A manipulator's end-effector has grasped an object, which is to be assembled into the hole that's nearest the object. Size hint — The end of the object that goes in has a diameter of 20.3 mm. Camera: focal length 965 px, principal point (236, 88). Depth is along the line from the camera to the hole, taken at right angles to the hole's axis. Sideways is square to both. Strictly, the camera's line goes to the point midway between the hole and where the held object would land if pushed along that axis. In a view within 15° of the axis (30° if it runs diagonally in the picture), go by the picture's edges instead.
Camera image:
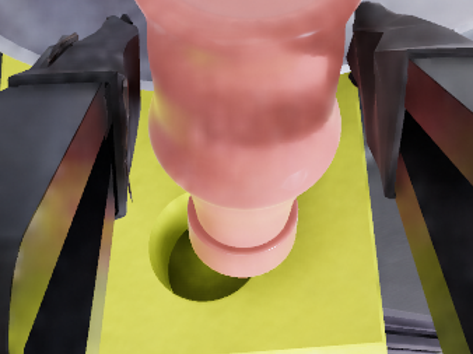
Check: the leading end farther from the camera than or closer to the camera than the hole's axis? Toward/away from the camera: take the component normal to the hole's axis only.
closer

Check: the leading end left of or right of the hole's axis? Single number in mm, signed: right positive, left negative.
+7

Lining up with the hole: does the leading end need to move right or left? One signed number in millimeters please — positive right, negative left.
-7

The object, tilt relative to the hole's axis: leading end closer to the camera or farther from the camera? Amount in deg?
7° closer

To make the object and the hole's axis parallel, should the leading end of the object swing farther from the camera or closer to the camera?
farther

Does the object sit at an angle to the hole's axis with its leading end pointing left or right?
left

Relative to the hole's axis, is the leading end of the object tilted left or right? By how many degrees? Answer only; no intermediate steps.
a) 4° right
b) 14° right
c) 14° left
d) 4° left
c

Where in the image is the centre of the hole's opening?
(205, 243)

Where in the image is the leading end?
(242, 231)

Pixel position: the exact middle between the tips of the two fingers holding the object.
(240, 23)

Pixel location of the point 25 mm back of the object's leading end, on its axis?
(243, 159)

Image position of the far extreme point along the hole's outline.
(178, 196)

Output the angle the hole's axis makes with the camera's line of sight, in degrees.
19

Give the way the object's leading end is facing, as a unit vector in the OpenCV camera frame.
[0.00, 0.61, 0.79]

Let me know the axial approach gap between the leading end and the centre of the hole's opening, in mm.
7

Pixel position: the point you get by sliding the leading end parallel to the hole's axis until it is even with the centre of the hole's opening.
(247, 242)
